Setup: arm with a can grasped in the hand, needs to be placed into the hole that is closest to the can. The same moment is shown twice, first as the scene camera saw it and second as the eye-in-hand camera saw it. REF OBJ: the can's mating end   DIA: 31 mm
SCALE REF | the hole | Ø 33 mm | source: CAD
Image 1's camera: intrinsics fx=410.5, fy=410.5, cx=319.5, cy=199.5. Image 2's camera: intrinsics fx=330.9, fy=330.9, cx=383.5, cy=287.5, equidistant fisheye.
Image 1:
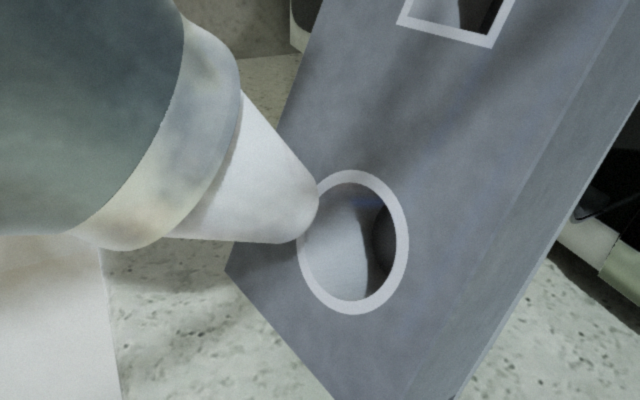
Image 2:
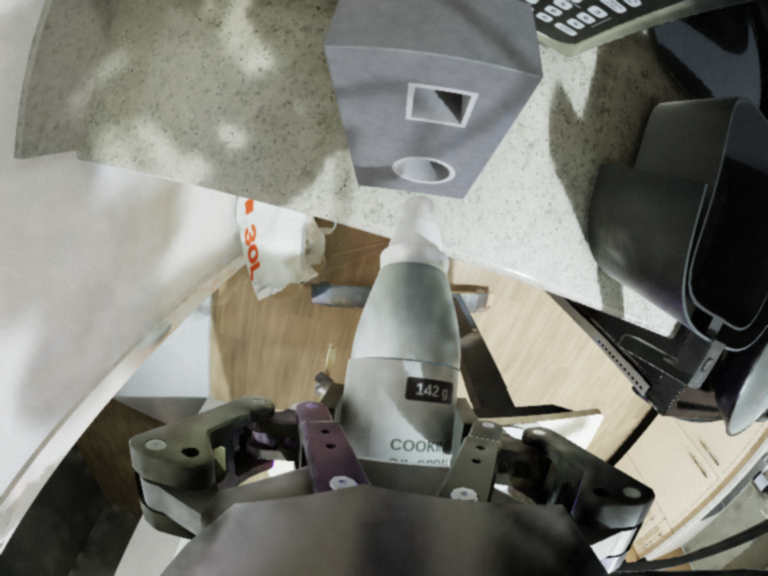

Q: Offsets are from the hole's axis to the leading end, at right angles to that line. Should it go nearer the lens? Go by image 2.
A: No
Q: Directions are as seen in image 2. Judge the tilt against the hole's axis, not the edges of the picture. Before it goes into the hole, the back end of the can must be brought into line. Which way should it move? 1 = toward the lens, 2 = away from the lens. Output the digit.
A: 2
